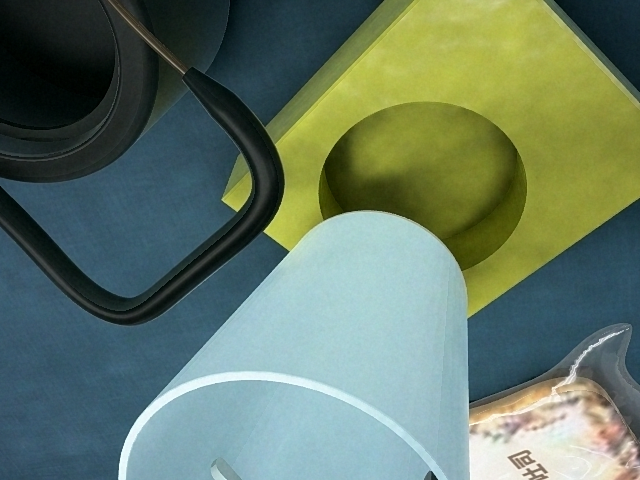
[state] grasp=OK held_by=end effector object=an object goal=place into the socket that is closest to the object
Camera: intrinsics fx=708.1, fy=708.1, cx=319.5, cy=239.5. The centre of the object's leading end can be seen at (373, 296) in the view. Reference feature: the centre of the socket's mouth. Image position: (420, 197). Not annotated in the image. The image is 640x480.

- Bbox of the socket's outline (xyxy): [318, 101, 526, 278]
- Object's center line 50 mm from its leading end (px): (341, 379)
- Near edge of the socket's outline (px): (422, 101)
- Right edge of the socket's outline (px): (526, 196)
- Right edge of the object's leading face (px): (467, 302)
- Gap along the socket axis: 11 mm
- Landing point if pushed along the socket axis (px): (374, 275)
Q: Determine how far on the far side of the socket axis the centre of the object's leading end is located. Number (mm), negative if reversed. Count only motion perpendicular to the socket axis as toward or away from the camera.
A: 32
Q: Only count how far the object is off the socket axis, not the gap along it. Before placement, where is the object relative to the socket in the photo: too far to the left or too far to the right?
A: It's too far to the left.
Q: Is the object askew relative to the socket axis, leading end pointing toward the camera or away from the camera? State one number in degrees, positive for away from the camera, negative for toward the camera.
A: 11.7
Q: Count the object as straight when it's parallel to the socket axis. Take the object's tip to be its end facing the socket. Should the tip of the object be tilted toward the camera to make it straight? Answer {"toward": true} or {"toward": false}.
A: {"toward": true}
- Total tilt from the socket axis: 14.4 degrees
